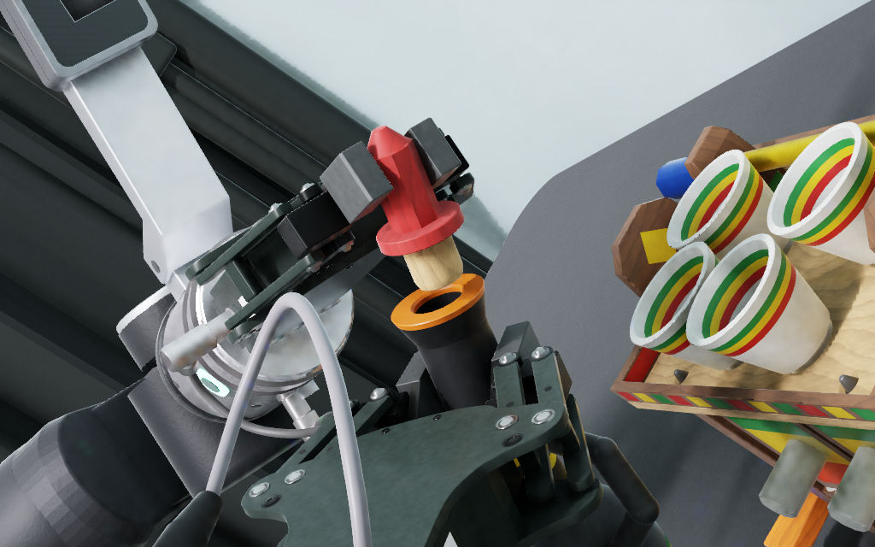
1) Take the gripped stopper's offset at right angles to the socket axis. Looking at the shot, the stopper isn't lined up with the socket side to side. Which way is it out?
Right
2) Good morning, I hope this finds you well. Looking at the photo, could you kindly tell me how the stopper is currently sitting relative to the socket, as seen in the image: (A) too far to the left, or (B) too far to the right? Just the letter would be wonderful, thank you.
B
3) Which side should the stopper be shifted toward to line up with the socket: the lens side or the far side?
the far side
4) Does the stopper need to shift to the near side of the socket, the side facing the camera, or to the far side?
far
